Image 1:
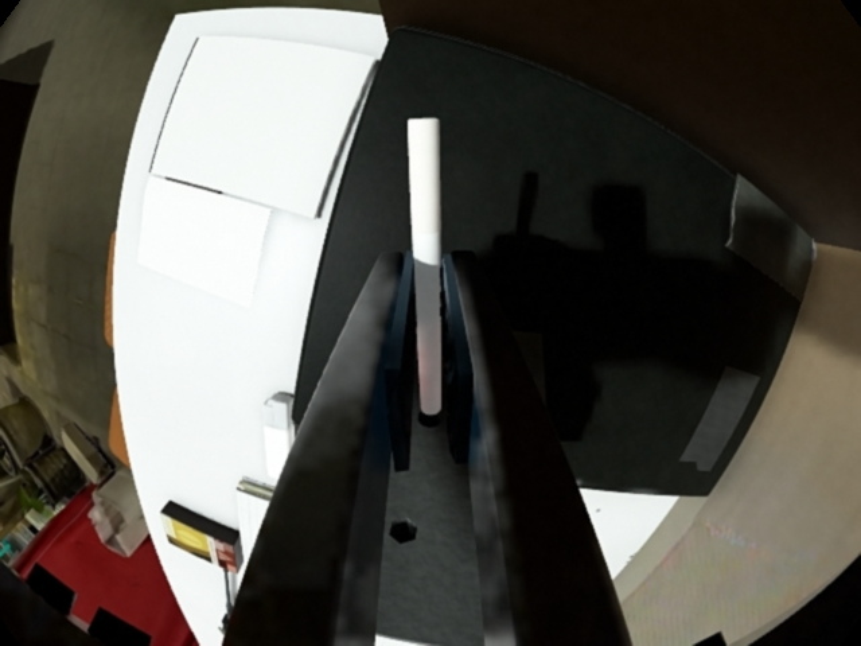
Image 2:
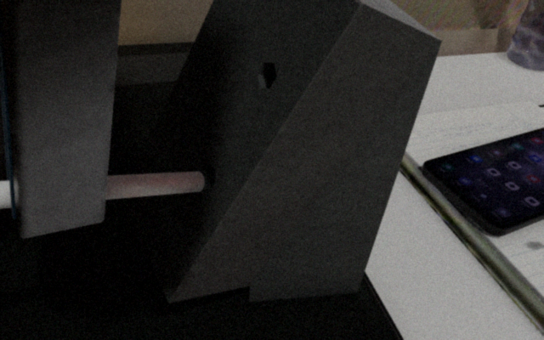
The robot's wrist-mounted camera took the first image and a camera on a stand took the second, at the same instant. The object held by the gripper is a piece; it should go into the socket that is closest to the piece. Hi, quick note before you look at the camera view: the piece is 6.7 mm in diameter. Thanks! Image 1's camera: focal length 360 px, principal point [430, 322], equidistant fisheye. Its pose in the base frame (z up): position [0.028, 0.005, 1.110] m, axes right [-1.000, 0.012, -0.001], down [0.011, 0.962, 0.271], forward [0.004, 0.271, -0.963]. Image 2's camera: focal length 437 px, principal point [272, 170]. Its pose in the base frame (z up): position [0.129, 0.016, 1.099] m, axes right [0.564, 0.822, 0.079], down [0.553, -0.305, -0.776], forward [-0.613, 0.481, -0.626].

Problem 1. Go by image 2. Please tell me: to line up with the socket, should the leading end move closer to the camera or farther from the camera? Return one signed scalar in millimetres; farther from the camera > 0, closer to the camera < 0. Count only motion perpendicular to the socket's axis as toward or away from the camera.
-1.5
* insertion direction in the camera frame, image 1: [0.01, 0.78, 0.62]
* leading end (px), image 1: [431, 408]
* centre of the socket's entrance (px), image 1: [430, 417]
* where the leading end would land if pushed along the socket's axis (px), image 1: [431, 412]
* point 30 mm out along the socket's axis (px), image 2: [121, 175]
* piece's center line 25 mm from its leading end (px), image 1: [429, 351]
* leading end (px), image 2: [199, 181]
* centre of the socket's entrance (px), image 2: [208, 176]
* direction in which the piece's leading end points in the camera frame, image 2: [0.75, -0.04, 0.66]
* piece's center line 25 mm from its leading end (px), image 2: [126, 186]
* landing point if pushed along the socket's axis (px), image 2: [205, 181]
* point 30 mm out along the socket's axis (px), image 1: [428, 352]

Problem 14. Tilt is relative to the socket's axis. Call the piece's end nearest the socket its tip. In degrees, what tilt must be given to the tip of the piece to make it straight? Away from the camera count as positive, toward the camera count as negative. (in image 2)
+2°
